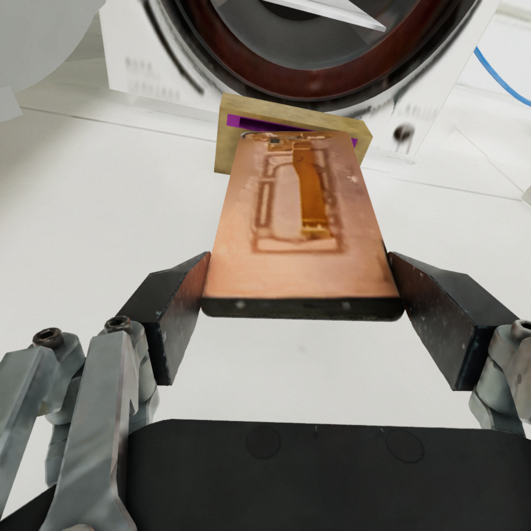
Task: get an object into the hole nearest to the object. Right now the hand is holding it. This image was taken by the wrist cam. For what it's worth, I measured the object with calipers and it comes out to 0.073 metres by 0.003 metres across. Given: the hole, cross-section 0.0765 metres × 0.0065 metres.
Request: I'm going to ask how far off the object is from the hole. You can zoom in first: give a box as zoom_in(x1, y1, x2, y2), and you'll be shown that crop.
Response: zoom_in(150, 0, 480, 330)
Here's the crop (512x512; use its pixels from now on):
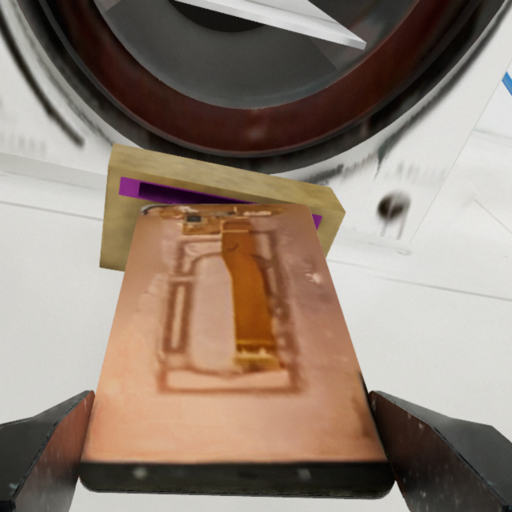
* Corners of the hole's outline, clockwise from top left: (140, 181), (304, 214), (299, 227), (138, 196)
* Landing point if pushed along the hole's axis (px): (222, 199)
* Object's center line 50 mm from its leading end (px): (225, 265)
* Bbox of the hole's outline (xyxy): [138, 181, 304, 227]
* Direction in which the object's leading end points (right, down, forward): [0.05, -0.72, 0.69]
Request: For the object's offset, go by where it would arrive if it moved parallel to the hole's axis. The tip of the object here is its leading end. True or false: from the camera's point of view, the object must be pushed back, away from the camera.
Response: True
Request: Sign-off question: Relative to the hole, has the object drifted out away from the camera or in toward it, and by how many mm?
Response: In toward the camera, 2.7 mm
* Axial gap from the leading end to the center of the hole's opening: 7.9 mm
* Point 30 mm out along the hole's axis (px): (228, 235)
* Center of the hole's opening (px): (222, 205)
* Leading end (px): (223, 206)
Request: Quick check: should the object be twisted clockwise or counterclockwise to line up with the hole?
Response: clockwise
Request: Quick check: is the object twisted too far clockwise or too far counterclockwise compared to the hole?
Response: counterclockwise
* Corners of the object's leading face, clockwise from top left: (145, 203), (303, 203), (302, 210), (145, 210)
